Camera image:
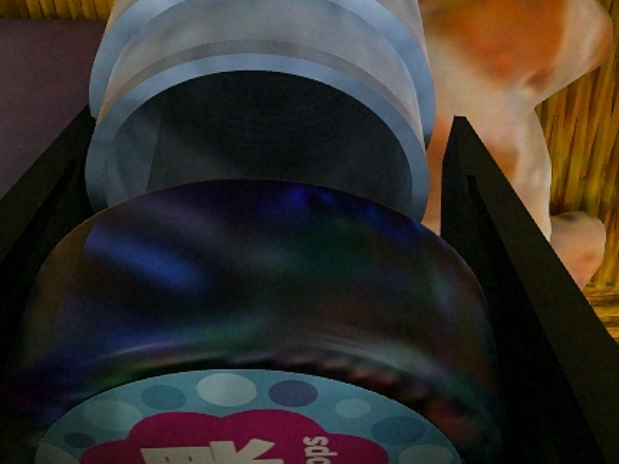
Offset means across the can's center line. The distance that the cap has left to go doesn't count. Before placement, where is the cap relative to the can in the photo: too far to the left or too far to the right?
It's too far to the right.
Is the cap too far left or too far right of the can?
right
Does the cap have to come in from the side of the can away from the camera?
Yes
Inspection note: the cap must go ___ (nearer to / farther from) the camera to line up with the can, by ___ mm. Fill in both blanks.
Nearer to, 7 mm
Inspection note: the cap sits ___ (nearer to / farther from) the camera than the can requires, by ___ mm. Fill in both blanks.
Farther from, 7 mm
